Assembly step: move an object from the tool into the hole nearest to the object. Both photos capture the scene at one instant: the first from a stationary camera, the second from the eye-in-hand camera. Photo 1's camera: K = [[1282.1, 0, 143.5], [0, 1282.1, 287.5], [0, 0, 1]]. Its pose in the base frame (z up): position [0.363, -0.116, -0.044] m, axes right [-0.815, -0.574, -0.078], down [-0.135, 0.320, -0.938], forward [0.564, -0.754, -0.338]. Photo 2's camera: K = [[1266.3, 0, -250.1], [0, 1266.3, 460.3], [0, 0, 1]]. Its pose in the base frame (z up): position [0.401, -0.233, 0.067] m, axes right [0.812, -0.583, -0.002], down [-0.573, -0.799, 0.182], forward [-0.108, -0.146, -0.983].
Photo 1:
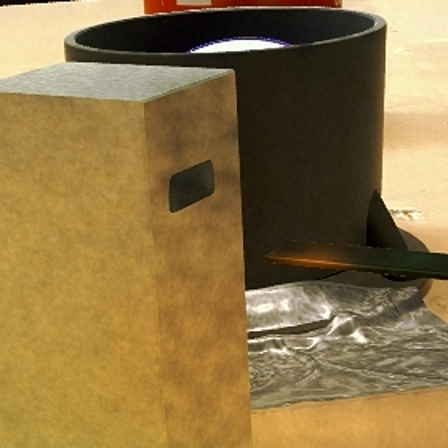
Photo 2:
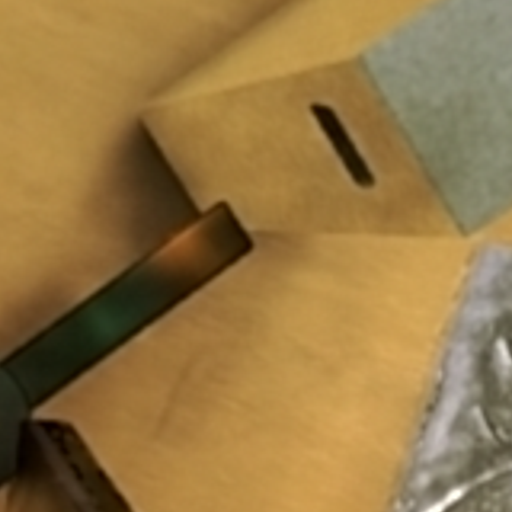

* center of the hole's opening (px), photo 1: [191, 185]
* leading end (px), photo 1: [275, 250]
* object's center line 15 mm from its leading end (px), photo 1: [370, 258]
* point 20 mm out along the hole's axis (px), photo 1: [312, 198]
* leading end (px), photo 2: [240, 222]
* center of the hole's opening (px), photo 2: [343, 145]
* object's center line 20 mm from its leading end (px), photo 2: [117, 314]
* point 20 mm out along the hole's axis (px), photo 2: [205, 241]
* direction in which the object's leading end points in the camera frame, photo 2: [0.80, -0.60, -0.07]
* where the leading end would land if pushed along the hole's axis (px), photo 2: [320, 167]
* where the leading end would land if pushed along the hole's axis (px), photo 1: [205, 241]
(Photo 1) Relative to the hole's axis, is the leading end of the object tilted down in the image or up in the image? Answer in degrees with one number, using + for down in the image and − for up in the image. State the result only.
3
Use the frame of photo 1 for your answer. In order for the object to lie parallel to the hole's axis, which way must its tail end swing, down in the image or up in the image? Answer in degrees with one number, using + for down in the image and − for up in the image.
3
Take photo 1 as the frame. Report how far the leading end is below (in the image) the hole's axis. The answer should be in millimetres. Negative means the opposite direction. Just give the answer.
8.0
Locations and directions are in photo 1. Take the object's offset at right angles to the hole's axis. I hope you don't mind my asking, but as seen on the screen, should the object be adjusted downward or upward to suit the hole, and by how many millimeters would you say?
Upward, 8.0 mm
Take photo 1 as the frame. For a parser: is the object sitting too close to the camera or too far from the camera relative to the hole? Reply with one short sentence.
It is too far from the camera.
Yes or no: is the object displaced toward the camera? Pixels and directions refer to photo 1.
No
